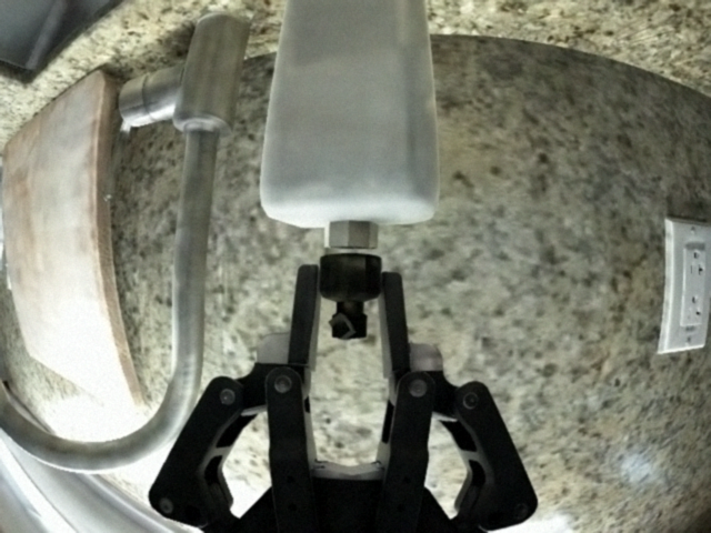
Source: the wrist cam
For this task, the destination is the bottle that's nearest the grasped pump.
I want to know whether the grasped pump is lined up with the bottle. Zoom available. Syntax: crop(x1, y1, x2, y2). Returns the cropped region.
crop(260, 230, 430, 400)
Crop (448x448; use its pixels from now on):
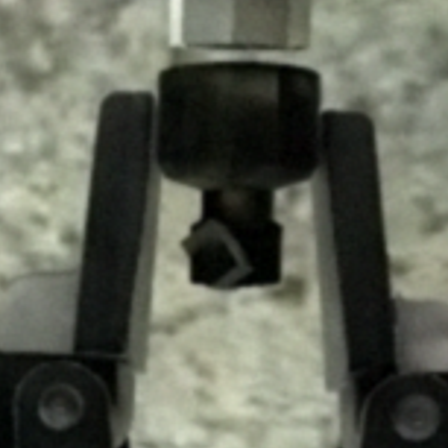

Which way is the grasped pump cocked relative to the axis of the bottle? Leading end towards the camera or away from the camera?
Away

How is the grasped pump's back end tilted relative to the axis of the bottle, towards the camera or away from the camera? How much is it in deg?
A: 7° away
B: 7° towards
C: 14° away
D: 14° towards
B
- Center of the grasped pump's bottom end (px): (240, 73)
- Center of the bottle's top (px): (239, 47)
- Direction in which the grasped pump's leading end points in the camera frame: [0.03, -1.00, 0.10]
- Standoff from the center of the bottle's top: 3.6 mm
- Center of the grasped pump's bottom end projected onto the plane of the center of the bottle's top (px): (241, 48)
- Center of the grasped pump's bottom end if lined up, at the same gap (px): (238, 72)
